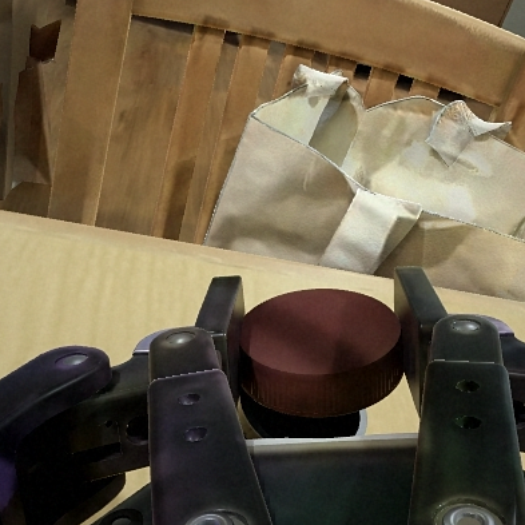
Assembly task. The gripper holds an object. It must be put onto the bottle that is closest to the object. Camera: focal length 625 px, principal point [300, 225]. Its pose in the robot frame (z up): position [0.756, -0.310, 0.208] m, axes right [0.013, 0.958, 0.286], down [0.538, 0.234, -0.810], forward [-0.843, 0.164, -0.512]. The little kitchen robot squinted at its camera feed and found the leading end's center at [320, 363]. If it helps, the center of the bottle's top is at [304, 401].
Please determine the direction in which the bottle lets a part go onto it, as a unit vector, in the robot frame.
[0.00, 0.00, -1.00]

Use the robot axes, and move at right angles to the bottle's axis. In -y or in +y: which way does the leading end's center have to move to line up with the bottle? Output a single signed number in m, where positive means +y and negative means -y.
0.0003

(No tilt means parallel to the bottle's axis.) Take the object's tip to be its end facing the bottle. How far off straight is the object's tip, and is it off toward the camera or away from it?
4°, toward the camera

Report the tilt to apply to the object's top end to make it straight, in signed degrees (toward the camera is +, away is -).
+4°

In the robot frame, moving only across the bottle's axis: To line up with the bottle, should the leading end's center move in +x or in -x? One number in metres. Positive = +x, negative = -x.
-0.0001

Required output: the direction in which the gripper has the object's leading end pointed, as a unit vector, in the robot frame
[0.19, 0.33, -0.93]

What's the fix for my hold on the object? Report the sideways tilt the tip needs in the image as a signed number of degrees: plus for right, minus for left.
-22°

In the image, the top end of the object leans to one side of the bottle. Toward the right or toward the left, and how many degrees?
Toward the left, 22°
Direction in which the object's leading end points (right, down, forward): [0.05, 0.93, 0.37]
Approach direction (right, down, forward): [-0.29, 0.81, 0.51]
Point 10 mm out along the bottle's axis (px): [316, 375]
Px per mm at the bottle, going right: 3.8
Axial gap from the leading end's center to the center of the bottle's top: 0.0145 m
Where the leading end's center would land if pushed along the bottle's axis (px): [303, 401]
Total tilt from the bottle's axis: 22°
